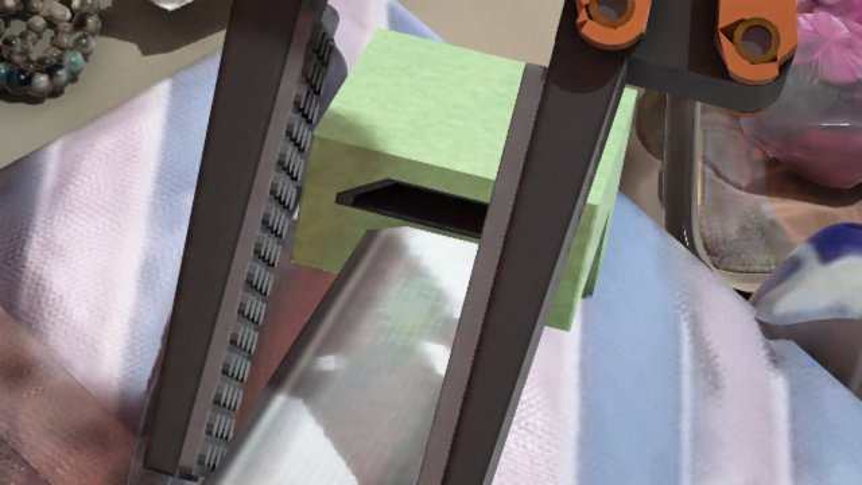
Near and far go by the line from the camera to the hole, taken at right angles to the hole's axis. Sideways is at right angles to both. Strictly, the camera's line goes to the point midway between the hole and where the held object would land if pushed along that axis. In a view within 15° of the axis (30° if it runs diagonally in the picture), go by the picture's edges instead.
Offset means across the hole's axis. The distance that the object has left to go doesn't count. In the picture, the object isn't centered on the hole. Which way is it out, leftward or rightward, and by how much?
Rightward, 3.8 mm
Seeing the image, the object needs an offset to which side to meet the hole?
The left
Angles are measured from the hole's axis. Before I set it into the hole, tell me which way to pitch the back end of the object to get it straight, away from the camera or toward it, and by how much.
Away from the camera by 6°
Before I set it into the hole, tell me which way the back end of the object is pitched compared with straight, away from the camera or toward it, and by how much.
Toward the camera by 6°
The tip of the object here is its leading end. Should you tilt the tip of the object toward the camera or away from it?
toward
